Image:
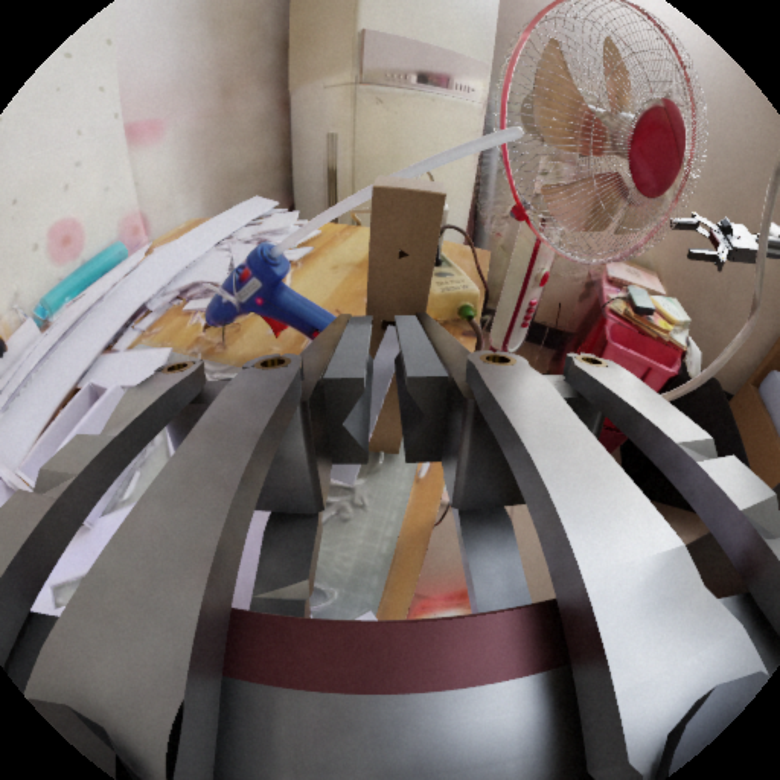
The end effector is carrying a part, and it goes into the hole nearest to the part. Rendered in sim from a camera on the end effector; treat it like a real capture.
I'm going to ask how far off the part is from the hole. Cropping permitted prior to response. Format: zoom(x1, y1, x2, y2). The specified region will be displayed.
zoom(320, 250, 480, 410)
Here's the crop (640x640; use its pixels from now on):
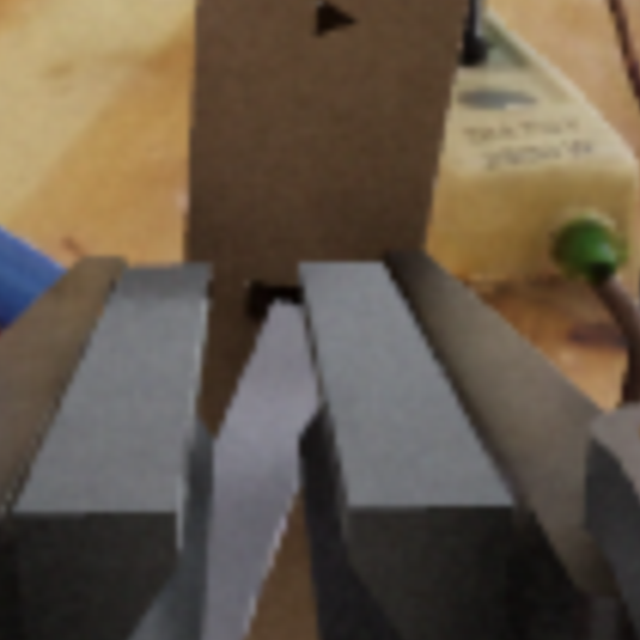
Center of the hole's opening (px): (297, 306)
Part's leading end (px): (313, 318)
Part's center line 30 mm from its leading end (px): (221, 555)
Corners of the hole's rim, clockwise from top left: (247, 281), (351, 292), (346, 330), (244, 319)
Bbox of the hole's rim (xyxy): [244, 281, 351, 330]
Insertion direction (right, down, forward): [0.07, -0.74, 0.67]
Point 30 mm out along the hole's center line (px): (276, 516)
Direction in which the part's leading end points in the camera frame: [0.29, -0.80, 0.52]
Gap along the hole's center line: 1.5 mm
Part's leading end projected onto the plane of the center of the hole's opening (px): (314, 309)
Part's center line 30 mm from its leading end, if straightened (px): (295, 532)
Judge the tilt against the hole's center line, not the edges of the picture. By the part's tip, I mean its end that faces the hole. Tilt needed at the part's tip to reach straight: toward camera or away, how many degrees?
Away, 10°
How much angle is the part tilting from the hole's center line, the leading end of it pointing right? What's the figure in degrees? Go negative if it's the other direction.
+12
